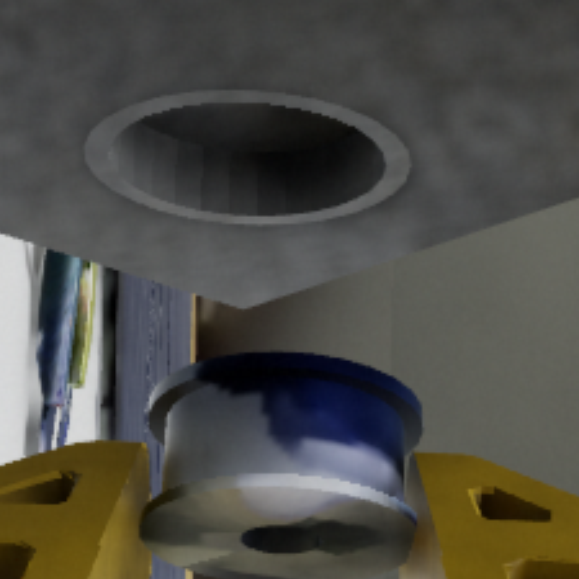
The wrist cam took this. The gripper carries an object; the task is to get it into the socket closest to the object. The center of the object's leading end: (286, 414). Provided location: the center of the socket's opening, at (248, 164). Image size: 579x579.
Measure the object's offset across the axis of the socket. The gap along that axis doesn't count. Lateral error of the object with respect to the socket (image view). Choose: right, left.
Right
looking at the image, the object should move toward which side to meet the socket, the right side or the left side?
the left side
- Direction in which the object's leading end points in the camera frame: [0.01, -0.92, 0.39]
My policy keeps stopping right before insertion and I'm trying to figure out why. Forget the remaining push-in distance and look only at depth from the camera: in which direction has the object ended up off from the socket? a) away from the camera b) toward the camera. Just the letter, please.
b
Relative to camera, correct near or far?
Far
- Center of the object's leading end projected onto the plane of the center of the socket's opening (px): (292, 142)
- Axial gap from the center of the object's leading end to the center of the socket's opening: 23.5 mm
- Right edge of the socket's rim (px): (385, 169)
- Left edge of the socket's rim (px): (109, 158)
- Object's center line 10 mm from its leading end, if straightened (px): (283, 536)
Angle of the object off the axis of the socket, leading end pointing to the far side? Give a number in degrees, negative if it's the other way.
10
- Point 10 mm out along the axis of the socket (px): (245, 273)
